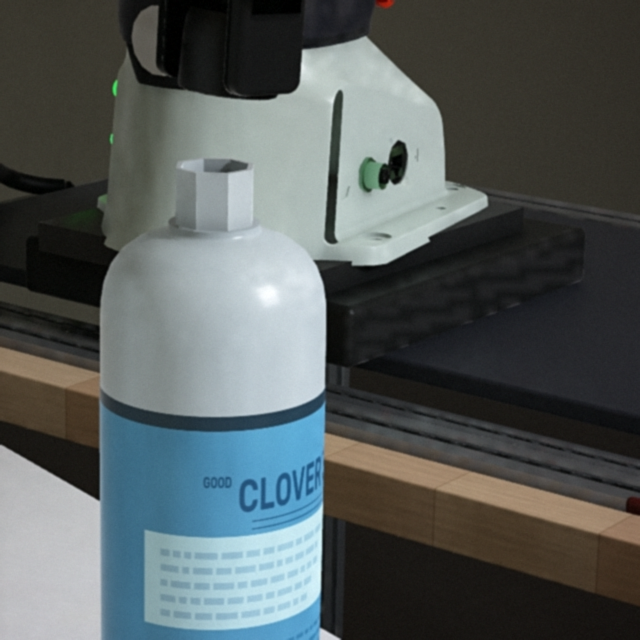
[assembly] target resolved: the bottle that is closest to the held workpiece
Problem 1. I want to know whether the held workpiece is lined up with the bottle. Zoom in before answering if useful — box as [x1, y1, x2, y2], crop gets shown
[100, 20, 300, 220]
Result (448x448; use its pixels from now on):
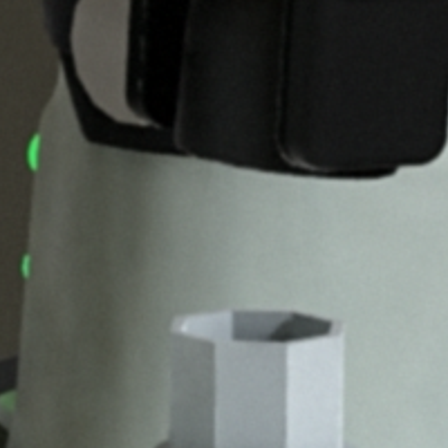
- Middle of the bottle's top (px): [257, 326]
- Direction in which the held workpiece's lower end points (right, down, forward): [-0.12, 0.97, 0.22]
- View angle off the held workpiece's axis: 83°
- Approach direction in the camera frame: [-0.02, 0.96, 0.27]
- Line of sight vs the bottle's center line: 78°
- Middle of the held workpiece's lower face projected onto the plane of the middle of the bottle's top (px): [284, 332]

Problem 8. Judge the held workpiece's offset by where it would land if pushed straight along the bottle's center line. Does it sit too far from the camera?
No.

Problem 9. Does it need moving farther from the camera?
Yes.

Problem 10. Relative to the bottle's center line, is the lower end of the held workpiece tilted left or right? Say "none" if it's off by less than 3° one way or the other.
Left

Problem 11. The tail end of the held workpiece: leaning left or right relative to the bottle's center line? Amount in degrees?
6° right

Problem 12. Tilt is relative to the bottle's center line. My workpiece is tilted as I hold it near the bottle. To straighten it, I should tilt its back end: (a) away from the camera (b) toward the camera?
b

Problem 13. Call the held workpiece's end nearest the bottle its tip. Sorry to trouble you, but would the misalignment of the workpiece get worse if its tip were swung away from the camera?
No
